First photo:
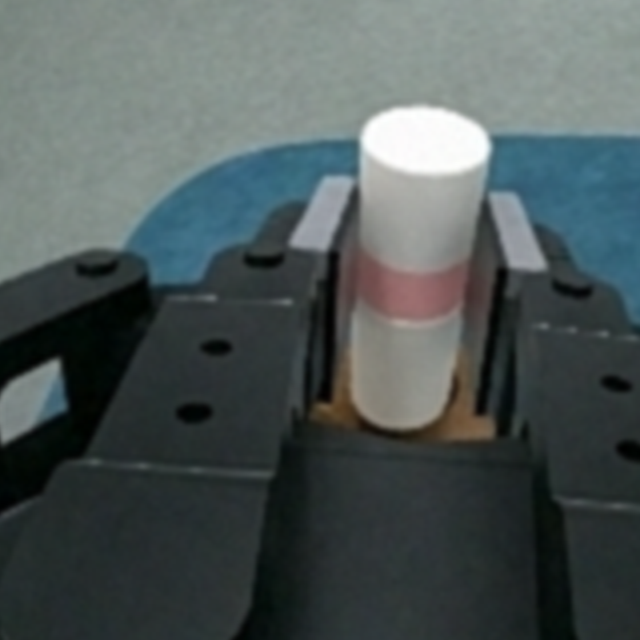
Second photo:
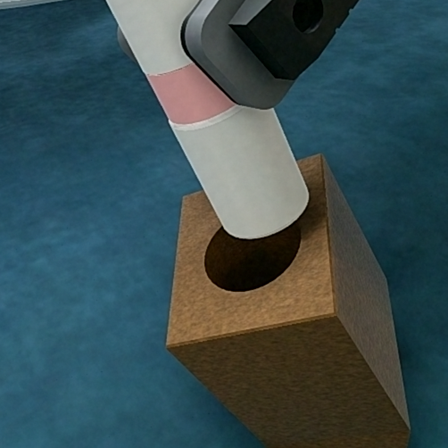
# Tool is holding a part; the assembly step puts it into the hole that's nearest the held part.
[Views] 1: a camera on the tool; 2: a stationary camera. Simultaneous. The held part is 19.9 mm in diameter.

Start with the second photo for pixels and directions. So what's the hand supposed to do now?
Swing the part's back end 7 degrees left and 10 degrees toward the camera, pivoting on its leading end. Shift the part 7.3 mm left and 2.3 mm toward the camera. Then slide it straight in.
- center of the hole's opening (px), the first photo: [404, 386]
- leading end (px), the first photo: [399, 392]
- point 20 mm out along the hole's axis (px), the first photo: [401, 309]
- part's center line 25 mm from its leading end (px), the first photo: [408, 303]
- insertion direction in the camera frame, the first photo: [0.02, 0.80, 0.60]
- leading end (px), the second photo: [266, 210]
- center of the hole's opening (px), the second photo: [250, 247]
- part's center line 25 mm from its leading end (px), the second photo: [221, 117]
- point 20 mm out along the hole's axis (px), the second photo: [210, 191]
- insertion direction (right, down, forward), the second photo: [0.51, 0.61, 0.60]
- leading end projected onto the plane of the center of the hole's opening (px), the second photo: [274, 223]
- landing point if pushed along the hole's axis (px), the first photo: [400, 410]
